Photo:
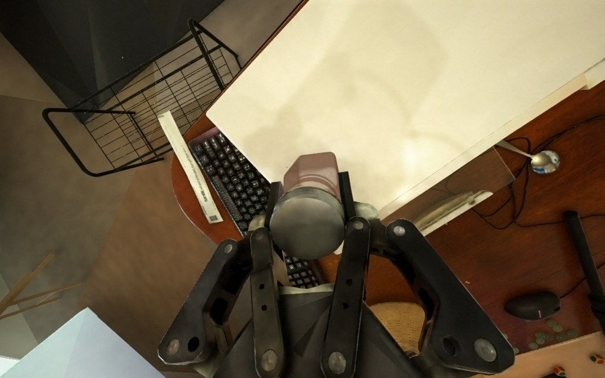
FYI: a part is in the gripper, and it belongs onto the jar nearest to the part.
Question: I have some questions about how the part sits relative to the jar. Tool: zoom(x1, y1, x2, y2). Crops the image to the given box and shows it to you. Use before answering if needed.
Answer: zoom(260, 150, 380, 270)
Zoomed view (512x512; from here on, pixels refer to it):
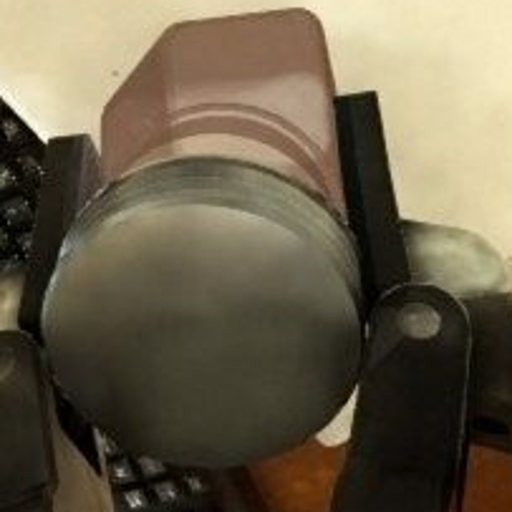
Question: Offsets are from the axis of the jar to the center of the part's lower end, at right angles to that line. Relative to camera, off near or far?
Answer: Far
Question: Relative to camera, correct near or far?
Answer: Near
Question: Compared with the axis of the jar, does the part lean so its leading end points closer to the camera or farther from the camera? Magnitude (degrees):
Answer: Closer, 7.2°
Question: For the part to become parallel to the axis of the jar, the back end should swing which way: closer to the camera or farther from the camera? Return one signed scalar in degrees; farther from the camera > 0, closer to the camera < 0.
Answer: -7.2
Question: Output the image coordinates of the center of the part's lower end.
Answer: (210, 295)
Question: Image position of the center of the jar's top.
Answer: (214, 253)
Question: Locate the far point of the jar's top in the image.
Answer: (204, 361)
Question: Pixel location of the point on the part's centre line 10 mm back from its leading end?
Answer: (205, 338)
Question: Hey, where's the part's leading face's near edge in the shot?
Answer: (223, 152)
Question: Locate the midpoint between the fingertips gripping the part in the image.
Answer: (218, 140)
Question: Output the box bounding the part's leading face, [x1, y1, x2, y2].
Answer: [58, 152, 369, 418]
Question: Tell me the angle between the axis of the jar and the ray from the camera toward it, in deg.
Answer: 24.0°
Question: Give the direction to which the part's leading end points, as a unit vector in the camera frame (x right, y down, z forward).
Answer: [0.10, -0.43, 0.90]
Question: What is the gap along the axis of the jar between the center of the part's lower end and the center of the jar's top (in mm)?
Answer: 11 mm
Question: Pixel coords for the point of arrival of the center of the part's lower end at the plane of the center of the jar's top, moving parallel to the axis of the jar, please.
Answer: (213, 263)
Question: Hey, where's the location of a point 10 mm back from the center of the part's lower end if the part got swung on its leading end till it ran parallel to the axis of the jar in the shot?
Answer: (207, 330)
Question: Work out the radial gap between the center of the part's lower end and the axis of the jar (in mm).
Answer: 2 mm
